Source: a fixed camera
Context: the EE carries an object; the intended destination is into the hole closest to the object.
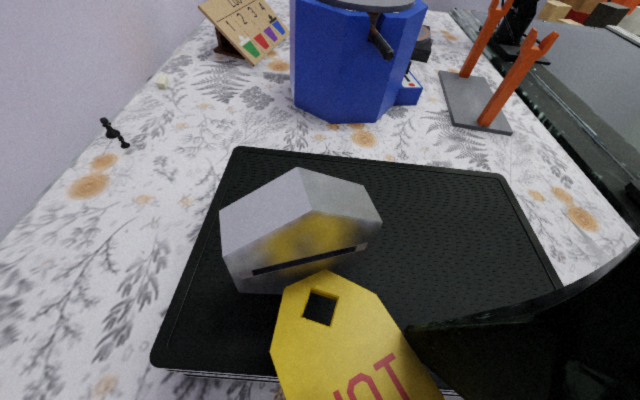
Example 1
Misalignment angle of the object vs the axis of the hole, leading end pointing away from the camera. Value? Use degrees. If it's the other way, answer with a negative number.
+3
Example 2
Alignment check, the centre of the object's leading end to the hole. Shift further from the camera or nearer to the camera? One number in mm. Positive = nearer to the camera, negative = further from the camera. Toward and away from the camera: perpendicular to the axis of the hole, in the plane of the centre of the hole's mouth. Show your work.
Leading end at (305, 280), hole at (307, 260)
Gap along the axis ≈ 3.4 mm
Pushed straight in, it lands at (304, 274)
Its miss has a component of 12.8 px further from the camera
Scale that way ≈ 0.69 px/mm
Offset = 12.8 / 0.69 = 18.6 mm
Final answer: +18.6
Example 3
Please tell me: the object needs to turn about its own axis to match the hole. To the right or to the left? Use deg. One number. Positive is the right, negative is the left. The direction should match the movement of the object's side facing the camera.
+2
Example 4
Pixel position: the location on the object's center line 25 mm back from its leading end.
(325, 320)
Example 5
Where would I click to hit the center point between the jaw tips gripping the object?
(349, 361)
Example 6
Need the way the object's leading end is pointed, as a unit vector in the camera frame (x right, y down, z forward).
[-0.46, -0.67, 0.58]
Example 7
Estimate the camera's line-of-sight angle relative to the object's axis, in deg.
67
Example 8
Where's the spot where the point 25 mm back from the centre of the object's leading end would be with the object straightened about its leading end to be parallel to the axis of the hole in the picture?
(317, 325)
